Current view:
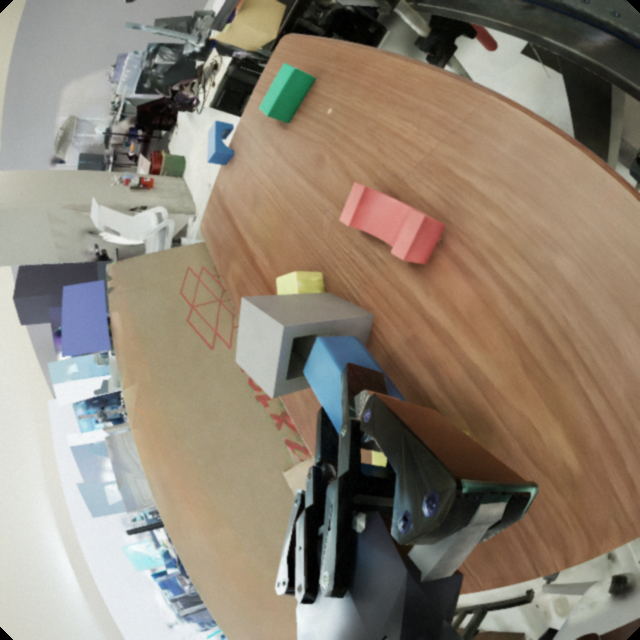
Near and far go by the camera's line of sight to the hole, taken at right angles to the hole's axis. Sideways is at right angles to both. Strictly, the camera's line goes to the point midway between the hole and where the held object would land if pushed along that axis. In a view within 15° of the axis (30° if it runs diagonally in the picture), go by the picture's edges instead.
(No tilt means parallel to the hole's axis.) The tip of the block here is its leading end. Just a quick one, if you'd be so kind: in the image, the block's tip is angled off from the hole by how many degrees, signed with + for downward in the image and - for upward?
-18°

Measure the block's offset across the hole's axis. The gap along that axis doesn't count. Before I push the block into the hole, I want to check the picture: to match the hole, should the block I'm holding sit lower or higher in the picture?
lower

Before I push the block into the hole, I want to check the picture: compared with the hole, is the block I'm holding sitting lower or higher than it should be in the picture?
higher
